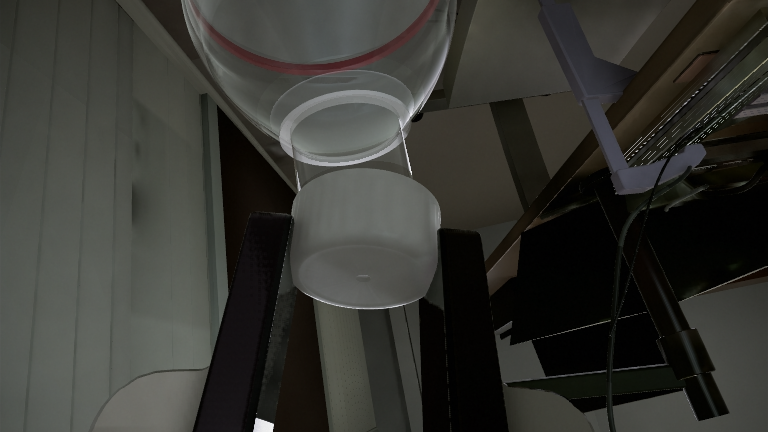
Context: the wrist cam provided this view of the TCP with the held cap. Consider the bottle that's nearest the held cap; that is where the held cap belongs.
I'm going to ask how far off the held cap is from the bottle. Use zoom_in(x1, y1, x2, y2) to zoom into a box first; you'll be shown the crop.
zoom_in(160, 0, 580, 420)
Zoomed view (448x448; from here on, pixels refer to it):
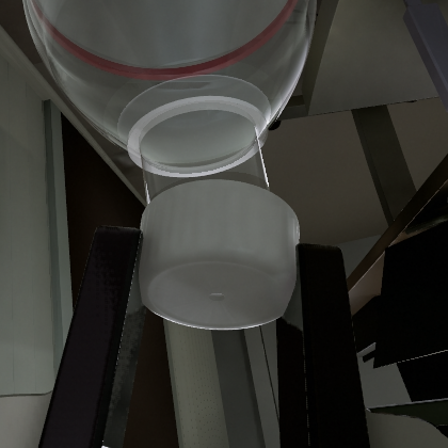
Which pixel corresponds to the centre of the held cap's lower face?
[220, 231]
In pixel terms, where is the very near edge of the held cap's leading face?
[216, 179]
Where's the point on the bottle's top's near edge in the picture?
[191, 103]
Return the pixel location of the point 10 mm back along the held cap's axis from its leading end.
[217, 281]
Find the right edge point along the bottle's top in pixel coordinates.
[269, 133]
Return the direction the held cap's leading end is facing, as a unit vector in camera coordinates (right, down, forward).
[0.02, -0.81, 0.58]
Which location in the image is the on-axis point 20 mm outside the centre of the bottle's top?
[215, 236]
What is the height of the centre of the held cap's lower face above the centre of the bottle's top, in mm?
22.0 mm
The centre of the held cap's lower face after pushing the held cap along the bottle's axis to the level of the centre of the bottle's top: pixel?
[201, 125]
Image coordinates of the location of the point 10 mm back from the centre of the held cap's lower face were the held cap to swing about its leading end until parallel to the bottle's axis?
[230, 286]
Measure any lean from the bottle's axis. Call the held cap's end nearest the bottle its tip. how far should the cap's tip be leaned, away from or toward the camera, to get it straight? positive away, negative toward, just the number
-15°
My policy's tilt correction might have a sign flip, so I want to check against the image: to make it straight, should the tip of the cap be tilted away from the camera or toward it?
The tip should be tilted toward the camera.
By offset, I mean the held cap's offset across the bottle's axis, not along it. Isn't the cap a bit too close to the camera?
Yes
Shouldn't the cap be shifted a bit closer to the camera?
No
